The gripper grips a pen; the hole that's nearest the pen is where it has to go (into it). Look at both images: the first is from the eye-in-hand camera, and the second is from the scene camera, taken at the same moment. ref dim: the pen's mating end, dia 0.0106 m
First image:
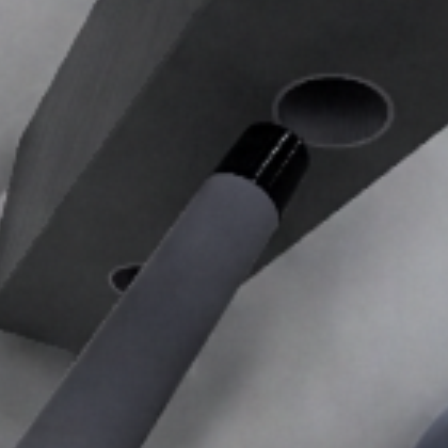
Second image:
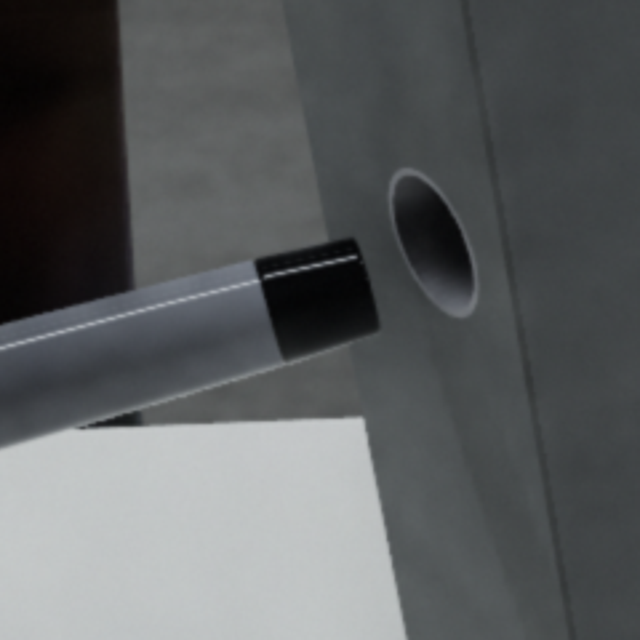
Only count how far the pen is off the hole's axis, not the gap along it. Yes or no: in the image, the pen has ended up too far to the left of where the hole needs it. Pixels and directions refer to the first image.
Yes
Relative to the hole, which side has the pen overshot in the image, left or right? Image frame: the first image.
Left
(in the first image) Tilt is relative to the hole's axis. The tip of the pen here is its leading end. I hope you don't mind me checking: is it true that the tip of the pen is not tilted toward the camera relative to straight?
Yes
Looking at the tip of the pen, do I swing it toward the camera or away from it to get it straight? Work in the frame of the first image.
Toward
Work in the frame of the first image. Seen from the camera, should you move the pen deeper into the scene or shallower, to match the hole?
Shallower
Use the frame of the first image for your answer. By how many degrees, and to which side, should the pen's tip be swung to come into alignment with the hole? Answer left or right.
20.8 degrees, left
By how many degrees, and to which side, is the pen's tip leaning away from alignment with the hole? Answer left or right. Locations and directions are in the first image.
20.8 degrees, right
